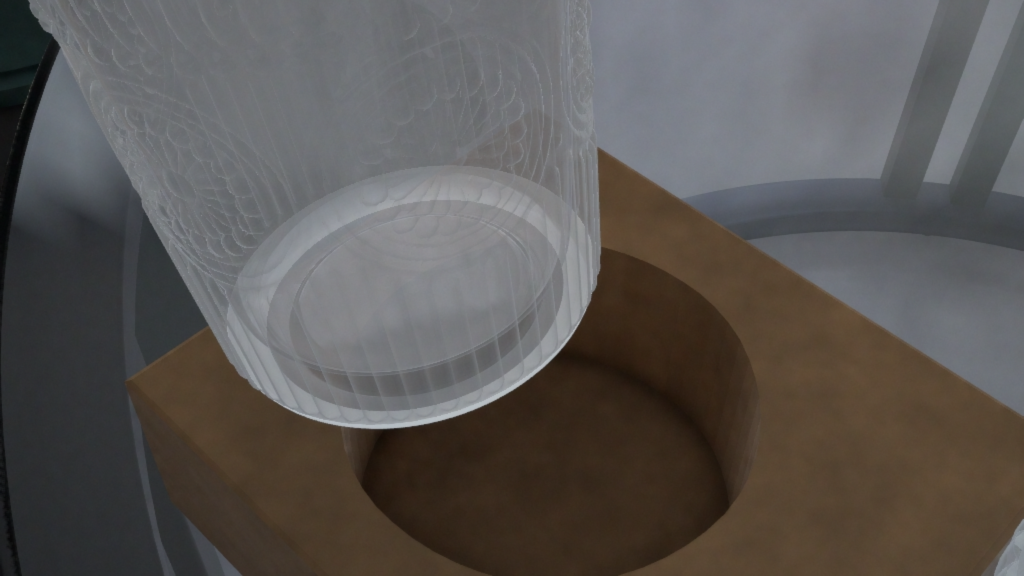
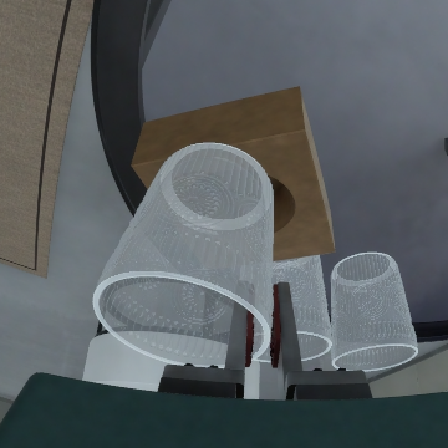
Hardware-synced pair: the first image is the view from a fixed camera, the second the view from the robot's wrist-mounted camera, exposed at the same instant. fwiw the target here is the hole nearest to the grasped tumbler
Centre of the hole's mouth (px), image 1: (549, 391)
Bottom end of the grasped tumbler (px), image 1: (413, 296)
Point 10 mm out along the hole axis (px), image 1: (551, 356)
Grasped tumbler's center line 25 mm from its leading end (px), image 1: (383, 188)
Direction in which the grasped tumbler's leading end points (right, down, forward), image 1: [0.14, 0.72, 0.68]
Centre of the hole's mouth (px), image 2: (238, 208)
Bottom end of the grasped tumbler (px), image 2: (216, 186)
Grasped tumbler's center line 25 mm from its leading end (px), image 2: (208, 215)
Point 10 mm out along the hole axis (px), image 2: (238, 220)
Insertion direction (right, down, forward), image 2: [0.04, -0.73, 0.68]
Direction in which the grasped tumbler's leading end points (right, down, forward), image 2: [0.13, -0.62, 0.78]
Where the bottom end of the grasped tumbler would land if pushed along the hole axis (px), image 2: (216, 180)
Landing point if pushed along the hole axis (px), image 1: (415, 314)
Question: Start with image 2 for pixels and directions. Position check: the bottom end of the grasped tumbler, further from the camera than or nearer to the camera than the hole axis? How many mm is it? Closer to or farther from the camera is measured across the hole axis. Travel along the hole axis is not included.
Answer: 25.9 mm nearer
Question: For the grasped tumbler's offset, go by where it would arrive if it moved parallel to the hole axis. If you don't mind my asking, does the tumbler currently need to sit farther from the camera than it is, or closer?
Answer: farther
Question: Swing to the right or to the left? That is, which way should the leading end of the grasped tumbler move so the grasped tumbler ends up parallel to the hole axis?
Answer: Left
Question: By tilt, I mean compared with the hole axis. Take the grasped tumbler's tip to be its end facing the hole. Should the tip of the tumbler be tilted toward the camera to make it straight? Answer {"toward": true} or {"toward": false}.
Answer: {"toward": true}
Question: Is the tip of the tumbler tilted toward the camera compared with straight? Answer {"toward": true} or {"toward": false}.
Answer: {"toward": false}
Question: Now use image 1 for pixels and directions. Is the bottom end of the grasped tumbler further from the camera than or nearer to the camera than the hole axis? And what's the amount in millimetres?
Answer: 18.2 mm further
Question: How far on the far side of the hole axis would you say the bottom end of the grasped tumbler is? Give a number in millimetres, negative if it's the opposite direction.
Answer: +18.2
